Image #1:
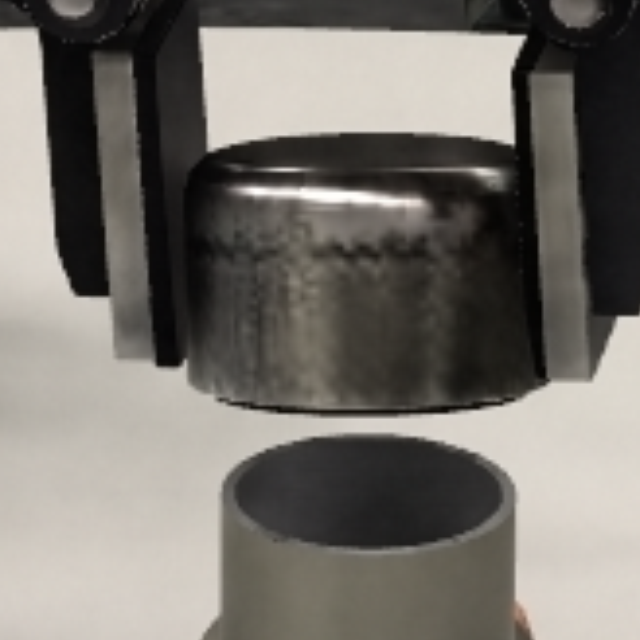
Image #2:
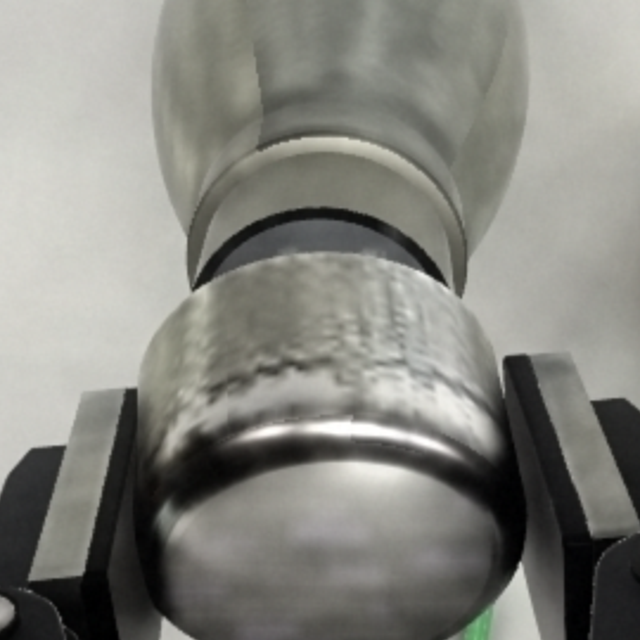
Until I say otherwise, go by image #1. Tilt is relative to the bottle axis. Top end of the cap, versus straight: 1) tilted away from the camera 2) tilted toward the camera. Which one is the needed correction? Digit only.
2

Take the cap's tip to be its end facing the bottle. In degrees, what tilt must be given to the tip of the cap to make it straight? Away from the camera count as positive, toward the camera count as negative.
+15°
